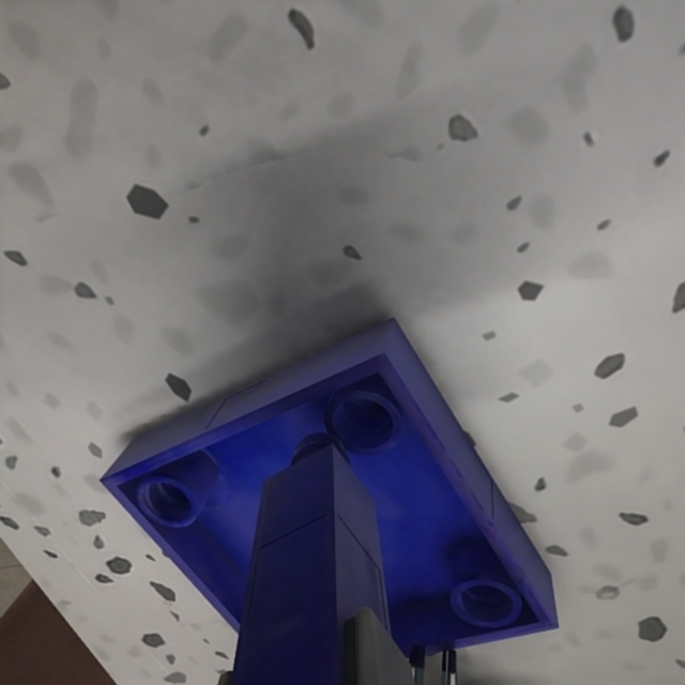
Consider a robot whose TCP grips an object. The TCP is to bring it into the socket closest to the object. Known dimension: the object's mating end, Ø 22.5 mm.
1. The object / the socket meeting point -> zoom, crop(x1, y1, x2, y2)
crop(130, 290, 460, 620)
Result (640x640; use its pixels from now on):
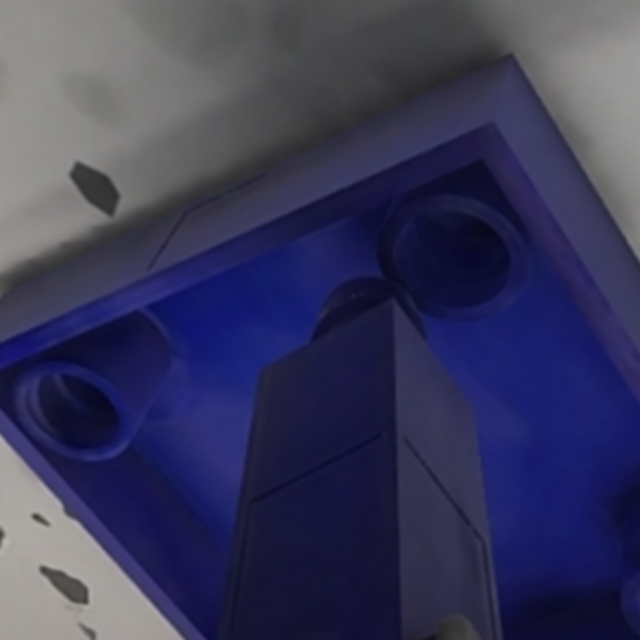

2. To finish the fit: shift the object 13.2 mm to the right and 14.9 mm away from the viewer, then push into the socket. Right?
No. That move goes the wrong way. Tilt the object's rear end 11° to the left and 9° away from the viewer, pivoting on its leading end. Shift the object 13.2 mm to the right and 14.9 mm toward the viewer. Then slide it straight in.

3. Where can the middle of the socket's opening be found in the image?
(451, 260)

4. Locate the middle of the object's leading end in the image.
(368, 315)

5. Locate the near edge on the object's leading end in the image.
(379, 274)

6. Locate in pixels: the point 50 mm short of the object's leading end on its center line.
(366, 477)

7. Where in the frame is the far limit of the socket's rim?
(436, 304)

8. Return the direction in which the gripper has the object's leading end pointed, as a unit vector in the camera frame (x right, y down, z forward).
[-0.03, -0.38, 0.93]

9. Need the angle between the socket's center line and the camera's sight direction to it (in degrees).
37°

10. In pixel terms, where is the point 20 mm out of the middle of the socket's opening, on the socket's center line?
(435, 320)

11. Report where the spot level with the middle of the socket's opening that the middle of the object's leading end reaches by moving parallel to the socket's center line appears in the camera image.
(376, 293)

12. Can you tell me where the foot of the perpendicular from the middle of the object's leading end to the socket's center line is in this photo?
(445, 282)

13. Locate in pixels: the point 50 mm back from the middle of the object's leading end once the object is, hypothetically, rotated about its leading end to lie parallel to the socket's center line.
(303, 496)
